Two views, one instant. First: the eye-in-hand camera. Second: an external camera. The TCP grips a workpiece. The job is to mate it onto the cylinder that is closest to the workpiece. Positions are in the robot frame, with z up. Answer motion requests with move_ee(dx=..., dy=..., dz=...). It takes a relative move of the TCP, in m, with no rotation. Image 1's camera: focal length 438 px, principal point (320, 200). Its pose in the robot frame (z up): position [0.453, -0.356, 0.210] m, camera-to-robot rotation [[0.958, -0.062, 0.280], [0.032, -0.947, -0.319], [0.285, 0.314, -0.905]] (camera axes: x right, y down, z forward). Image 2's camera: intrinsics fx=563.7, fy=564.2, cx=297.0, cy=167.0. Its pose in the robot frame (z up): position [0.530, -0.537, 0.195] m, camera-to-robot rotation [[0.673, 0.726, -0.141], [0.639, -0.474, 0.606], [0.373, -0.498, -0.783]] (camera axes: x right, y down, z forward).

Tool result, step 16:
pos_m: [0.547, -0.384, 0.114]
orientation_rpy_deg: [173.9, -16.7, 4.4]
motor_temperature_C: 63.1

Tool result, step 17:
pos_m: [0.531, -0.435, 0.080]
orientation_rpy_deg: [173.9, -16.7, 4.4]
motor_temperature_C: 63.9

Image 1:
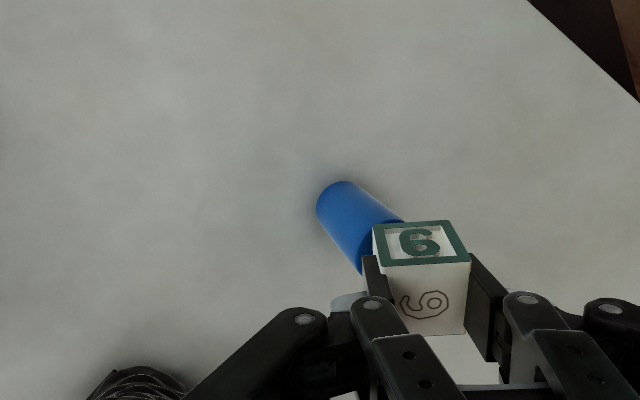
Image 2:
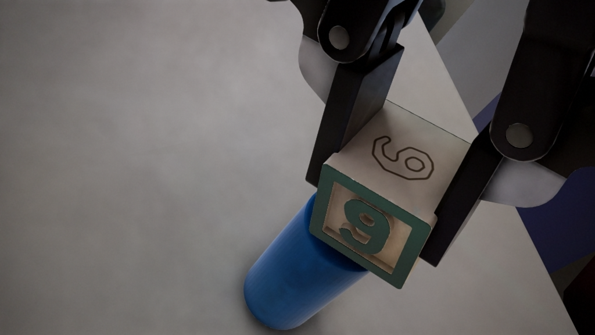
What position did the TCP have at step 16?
[0.547, -0.384, 0.114]
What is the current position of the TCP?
[0.531, -0.435, 0.080]
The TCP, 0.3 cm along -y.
move_ee(dx=0.000, dy=-0.003, dz=0.000)
